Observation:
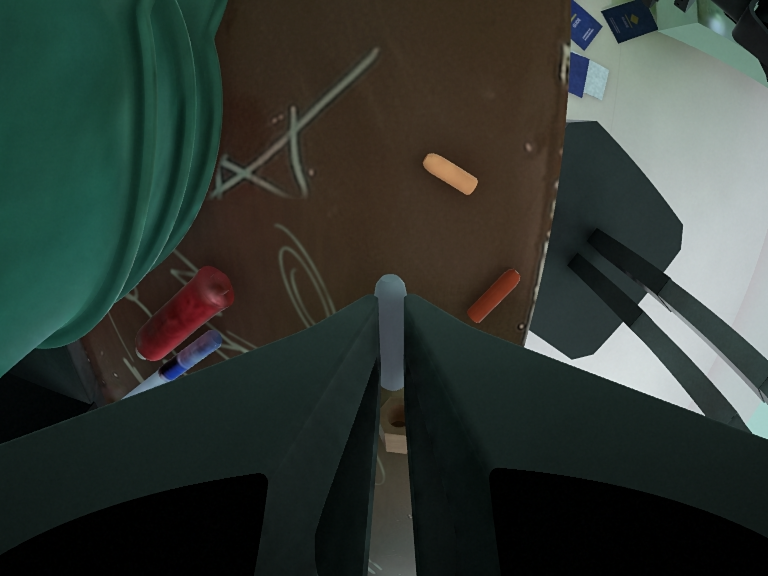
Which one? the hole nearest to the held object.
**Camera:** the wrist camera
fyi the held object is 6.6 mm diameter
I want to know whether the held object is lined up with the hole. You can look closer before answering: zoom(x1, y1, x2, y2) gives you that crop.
zoom(250, 280, 490, 520)
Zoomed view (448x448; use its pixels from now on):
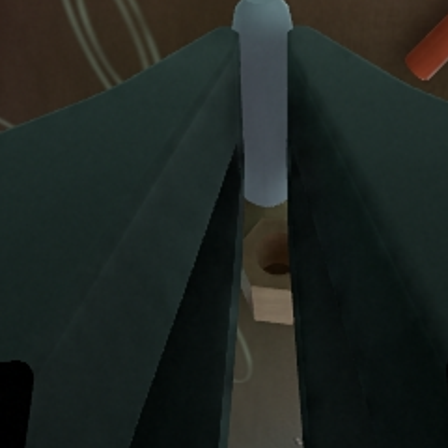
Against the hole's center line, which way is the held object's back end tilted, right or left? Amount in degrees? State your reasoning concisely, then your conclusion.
Leading end at [267, 191]
20 mm back along its center line: [263, 60]
If it were straight, that would be at [265, 113]
The difference has a component of 2.1 px left
At about 9.27 px/mm, that's 2.1 / 9.27 = 0.2 mm
Its back end leans asin(0.2 / 20) = 1° that way, so its leading end points right
Final answer: 1 degree left
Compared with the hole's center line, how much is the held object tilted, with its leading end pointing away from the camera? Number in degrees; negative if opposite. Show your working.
Leading end at [267, 191]
20 mm back along its center line: [263, 60]
If it were straight, that would be at [265, 113]
The difference has a component of 61.4 px farther from the camera
At about 7.78 px/mm, that's 61.4 / 7.78 = 7.9 mm
Its back end leans asin(7.9 / 20) = 23° that way, so its leading end points closer to the camera
Final answer: -23
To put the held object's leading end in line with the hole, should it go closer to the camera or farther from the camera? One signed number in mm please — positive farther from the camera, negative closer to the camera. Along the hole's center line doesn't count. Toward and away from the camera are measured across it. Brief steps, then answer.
Leading end at [267, 191], hole at [278, 253]
Gap along the axis ≈ 26.1 mm
Pushed straight in, it lands at [268, 255]
Its miss has a component of 1.7 px closer to the camera
Scale that way ≈ 5.71 px/mm
Offset = 1.7 / 5.71 = 0.3 mm
Final answer: 0.3
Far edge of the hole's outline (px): [278, 232]
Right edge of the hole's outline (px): [301, 253]
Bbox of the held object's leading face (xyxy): [241, 174, 293, 209]
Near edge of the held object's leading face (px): [266, 209]
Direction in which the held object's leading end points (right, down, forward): [0.04, 0.88, 0.47]
